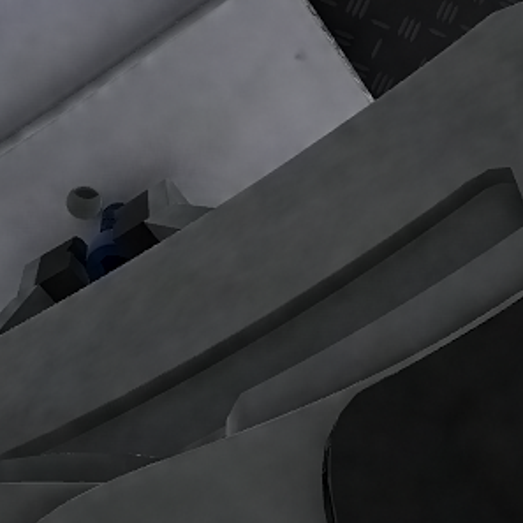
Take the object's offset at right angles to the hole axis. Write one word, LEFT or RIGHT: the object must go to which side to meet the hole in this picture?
LEFT
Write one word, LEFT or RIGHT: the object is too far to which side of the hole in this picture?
RIGHT
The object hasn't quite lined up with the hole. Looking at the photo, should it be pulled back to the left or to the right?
It should be pulled back to the left.
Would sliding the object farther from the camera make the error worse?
Yes
